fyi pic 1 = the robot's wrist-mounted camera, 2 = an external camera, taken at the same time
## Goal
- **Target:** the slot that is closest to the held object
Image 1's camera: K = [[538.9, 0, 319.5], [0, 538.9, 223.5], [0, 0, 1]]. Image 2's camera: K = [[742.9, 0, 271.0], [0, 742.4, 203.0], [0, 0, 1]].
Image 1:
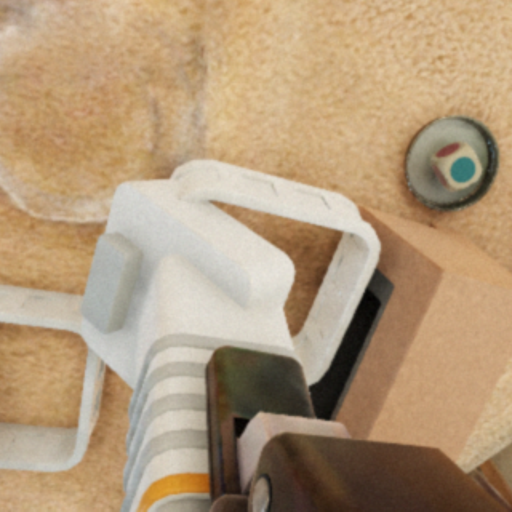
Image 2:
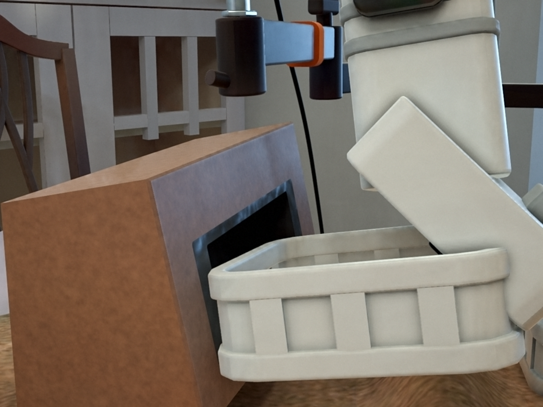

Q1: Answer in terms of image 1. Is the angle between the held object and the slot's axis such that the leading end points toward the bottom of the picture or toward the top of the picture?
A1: up

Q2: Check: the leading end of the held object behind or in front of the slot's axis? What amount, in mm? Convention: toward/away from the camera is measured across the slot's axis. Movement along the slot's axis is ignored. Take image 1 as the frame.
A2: in front, 8.4 mm

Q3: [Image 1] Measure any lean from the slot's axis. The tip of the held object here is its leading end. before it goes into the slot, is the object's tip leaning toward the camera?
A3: yes

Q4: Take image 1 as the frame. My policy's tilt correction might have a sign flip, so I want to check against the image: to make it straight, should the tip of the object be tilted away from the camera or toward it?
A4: The tip should be tilted away from the camera.

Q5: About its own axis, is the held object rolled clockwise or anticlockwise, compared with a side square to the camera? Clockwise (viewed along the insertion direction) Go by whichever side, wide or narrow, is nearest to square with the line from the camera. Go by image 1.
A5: clockwise

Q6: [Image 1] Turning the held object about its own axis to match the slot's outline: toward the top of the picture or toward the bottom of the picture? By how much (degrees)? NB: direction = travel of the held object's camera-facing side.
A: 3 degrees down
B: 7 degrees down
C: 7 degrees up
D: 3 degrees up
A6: C

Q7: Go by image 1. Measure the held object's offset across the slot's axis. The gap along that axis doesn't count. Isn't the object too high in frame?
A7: Yes

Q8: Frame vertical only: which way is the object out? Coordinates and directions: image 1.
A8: Toward the top

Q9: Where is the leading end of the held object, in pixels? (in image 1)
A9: x=342, y=298

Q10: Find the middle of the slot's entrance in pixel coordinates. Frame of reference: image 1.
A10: x=328, y=370

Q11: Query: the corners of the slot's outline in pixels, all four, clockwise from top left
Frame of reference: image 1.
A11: x=350, y=269, x=381, y=302, x=305, y=475, x=284, y=426

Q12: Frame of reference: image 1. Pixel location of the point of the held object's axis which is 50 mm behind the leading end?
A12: x=220, y=276

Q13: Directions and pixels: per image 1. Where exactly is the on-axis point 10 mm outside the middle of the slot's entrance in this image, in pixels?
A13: x=306, y=367

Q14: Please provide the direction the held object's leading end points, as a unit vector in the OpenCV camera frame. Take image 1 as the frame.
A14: [0.90, 0.22, 0.38]

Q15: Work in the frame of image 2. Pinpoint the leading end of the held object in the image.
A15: x=245, y=299

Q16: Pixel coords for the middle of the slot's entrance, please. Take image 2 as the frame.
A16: x=261, y=256

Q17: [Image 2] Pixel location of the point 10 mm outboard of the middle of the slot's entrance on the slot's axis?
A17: x=289, y=253

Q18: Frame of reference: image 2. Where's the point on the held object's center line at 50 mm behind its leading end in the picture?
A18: x=416, y=287

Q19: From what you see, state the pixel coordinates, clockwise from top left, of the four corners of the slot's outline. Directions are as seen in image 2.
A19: x=206, y=245, x=286, y=190, x=300, y=264, x=227, y=343

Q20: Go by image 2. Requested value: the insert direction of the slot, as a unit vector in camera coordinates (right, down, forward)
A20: [-0.93, 0.13, 0.34]

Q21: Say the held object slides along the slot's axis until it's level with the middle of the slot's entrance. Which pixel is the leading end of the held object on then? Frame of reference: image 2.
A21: x=232, y=300

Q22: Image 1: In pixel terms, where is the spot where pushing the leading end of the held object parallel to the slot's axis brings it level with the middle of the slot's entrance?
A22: x=351, y=300

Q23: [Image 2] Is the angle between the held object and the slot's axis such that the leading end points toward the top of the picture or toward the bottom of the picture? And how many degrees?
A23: up, 2 degrees

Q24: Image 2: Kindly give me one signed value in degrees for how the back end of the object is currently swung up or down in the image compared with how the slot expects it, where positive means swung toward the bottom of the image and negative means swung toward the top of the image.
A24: +2°

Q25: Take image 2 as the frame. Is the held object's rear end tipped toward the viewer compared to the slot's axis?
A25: no

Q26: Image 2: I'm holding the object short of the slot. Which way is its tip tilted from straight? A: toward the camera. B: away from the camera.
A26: A

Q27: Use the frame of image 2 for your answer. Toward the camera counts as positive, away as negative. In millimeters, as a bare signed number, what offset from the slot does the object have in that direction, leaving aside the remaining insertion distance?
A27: 27.3

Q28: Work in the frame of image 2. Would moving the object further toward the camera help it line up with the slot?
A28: No
